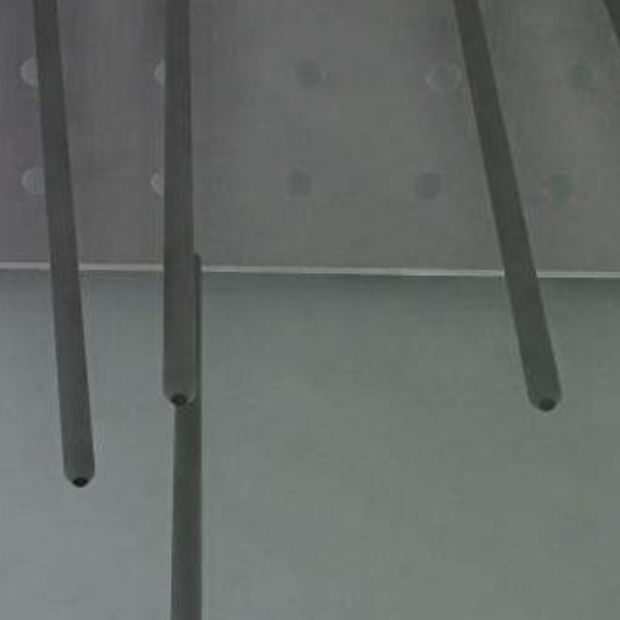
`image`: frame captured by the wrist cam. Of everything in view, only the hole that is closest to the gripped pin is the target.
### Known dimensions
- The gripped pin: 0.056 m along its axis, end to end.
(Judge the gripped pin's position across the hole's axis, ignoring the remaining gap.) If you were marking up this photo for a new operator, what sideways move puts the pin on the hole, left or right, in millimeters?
Left, 1.5 mm
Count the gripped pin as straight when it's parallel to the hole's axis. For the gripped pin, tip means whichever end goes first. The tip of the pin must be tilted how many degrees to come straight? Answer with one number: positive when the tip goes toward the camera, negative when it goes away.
+6.3°
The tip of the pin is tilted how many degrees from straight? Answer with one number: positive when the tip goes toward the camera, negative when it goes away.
-6.3°
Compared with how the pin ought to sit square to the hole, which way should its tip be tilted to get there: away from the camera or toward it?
Toward it
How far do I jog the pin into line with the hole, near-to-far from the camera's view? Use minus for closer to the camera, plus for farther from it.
+2.3 mm
